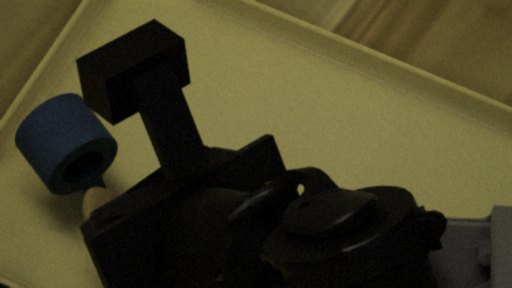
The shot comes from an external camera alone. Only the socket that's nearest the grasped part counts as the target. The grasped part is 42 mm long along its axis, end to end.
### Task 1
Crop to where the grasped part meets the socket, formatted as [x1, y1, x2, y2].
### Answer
[20, 140, 120, 240]
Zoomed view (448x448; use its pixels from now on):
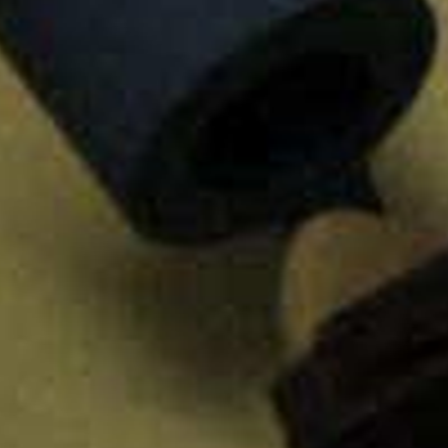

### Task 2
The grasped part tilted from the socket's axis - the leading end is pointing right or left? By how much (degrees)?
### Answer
Right, 5 deg

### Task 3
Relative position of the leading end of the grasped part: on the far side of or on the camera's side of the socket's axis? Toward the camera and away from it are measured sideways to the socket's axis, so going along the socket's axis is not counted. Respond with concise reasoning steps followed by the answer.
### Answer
Leading end at (314, 220), socket at (284, 119)
Gap along the axis ≈ 11.3 mm
Pushed straight in, it lands at (260, 148)
Its miss has a component of 8.2 px away from the camera
Scale that way ≈ 4.13 px/mm
Offset = 8.2 / 4.13 = 2.0 mm
=> Far side

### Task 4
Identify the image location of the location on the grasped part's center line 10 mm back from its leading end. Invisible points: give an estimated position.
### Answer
(358, 289)

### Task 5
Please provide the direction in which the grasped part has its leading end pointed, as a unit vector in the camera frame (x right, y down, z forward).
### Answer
[-0.52, -0.76, 0.40]

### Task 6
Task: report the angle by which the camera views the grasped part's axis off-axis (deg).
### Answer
65 deg
